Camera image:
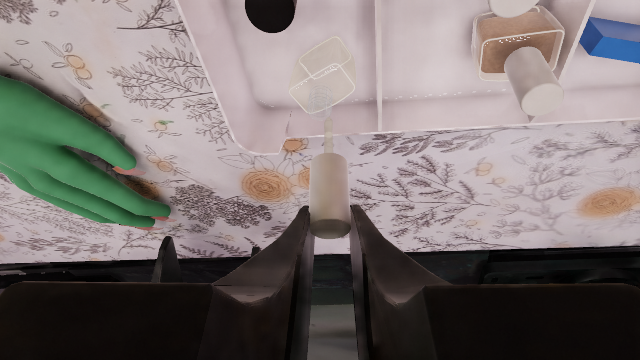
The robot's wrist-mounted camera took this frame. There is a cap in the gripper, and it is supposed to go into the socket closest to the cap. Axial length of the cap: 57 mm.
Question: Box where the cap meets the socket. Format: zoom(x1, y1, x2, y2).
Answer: zoom(280, 70, 380, 170)
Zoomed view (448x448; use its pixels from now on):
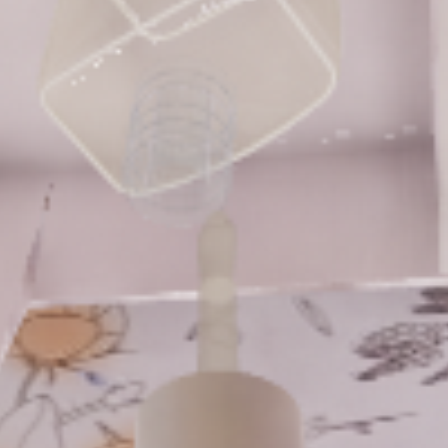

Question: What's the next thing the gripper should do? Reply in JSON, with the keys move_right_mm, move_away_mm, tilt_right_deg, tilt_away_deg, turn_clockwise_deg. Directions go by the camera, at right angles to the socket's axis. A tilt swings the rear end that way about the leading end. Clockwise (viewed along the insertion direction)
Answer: {"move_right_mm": -4.4, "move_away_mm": 0.6, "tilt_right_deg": -4, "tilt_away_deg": -3, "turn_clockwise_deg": 0}

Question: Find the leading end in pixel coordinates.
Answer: x=216, y=218

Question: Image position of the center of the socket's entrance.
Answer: x=175, y=189

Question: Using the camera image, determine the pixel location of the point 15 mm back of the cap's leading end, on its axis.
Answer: x=217, y=327

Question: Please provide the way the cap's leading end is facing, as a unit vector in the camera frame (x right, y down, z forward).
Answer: [0.00, -0.80, 0.60]

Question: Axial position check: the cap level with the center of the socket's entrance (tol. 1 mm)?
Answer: No

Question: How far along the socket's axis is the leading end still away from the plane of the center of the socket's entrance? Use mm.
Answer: 4.6 mm

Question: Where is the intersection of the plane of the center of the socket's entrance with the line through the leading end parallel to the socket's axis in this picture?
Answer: x=218, y=188
